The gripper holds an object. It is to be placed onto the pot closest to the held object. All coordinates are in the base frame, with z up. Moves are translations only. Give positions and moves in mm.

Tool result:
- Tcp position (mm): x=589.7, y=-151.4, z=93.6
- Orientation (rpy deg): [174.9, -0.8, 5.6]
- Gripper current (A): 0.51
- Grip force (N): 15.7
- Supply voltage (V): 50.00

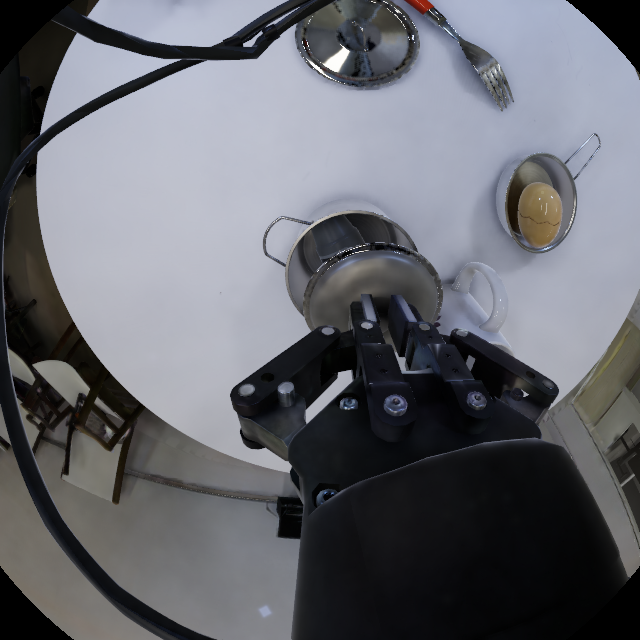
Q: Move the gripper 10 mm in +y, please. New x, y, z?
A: x=589.7, y=-141.4, z=93.6

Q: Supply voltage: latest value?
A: 50.00 V
